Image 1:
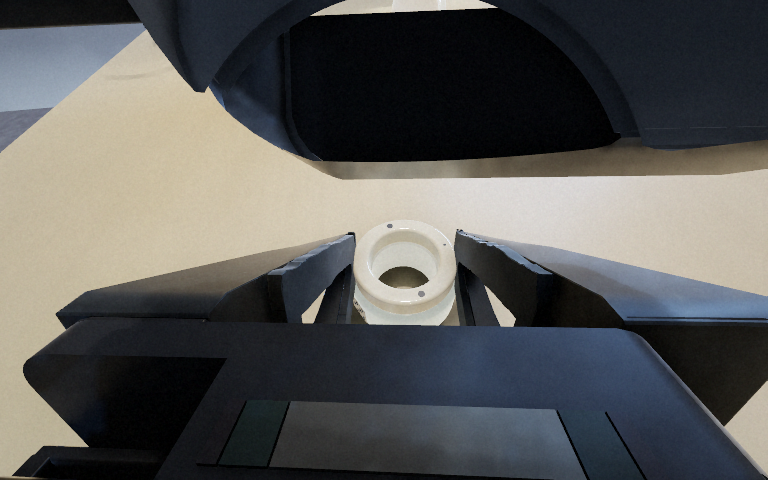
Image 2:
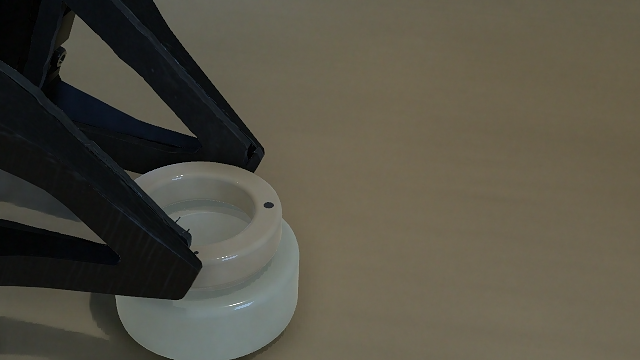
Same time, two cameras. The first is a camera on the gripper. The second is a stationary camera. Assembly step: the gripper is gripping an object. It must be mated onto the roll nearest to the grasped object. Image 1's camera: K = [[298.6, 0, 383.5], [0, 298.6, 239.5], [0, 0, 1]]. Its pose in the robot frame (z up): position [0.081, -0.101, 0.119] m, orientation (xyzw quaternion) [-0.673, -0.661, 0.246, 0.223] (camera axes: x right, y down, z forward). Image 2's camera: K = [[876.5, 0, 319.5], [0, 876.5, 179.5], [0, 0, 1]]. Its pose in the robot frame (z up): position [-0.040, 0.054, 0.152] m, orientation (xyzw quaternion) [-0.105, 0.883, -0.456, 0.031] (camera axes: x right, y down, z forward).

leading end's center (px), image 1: [404, 269]
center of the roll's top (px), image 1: [404, 269]
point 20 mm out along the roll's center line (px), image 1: [404, 237]
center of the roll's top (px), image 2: [206, 245]
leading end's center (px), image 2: [198, 235]
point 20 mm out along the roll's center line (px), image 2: [203, 176]
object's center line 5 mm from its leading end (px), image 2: [197, 218]
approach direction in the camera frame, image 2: [-0.04, 0.81, 0.58]
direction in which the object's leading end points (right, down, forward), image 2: [-0.05, 0.82, 0.57]
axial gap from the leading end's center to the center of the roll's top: 2.8 mm
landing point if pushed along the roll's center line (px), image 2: [198, 244]
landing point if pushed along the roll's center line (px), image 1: [404, 273]

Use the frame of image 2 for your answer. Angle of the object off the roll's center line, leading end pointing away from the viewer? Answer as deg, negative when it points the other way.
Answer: 0

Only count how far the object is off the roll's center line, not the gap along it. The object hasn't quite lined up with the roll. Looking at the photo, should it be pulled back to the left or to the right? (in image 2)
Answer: It should be pulled back to the right.

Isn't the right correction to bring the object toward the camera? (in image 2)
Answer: Yes

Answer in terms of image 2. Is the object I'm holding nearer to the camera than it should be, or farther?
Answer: It's farther than it should be.

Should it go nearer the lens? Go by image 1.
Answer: No

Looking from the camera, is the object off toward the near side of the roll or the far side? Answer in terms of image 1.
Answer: Near side
